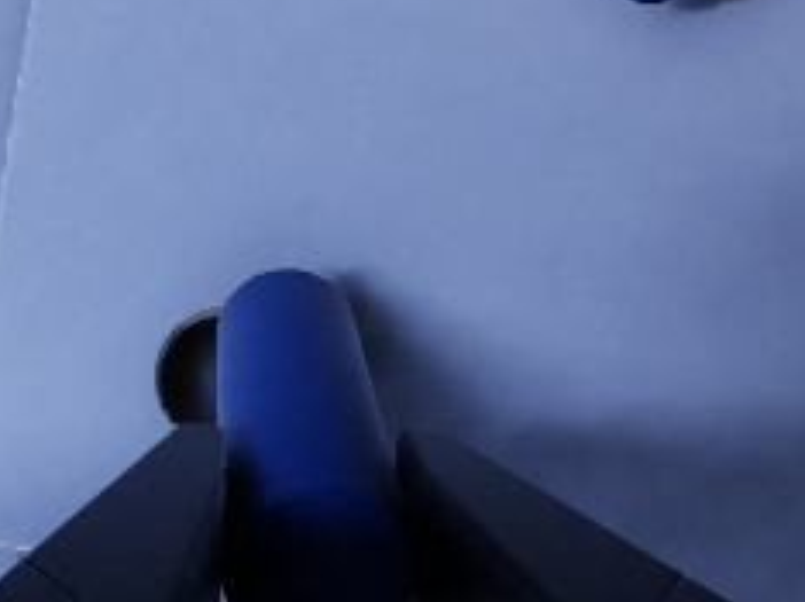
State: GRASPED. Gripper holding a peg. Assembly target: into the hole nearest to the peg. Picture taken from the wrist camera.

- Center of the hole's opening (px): (225, 377)
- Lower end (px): (285, 331)
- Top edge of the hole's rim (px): (225, 307)
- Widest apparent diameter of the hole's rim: 140 px
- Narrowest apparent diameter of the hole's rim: 137 px
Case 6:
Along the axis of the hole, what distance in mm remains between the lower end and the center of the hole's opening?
Unclear when looking along the axis: probably 2 to 18 mm. A side view would help.
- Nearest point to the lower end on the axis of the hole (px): (226, 375)
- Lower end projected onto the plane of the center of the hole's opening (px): (281, 334)
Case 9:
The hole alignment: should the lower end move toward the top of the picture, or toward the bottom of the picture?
Down
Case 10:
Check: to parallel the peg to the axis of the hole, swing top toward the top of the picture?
Yes
